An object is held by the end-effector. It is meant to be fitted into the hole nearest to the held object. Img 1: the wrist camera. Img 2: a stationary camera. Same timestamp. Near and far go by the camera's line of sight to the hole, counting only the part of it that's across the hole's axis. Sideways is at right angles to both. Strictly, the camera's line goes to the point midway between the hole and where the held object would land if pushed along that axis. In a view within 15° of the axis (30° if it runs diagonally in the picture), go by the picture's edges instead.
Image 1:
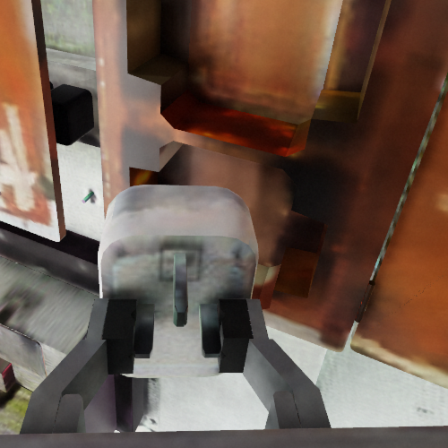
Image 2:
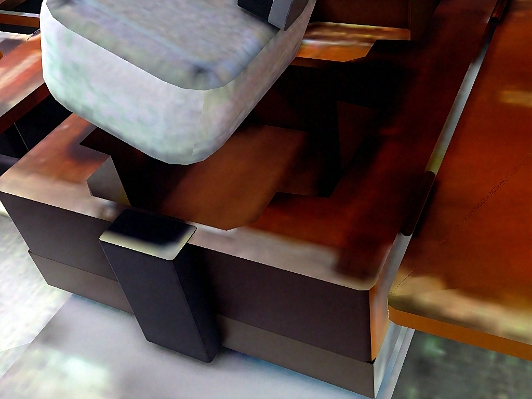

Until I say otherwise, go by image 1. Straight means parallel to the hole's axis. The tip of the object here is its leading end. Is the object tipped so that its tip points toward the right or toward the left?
Its tip points toward the left.
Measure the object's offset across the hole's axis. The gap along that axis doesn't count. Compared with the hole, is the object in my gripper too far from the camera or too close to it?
It's too far from the camera.
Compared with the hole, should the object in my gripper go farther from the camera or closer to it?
It should go closer to the camera.
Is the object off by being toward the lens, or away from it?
Away from the lens, 4.1 mm.
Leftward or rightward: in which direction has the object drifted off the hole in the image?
Leftward
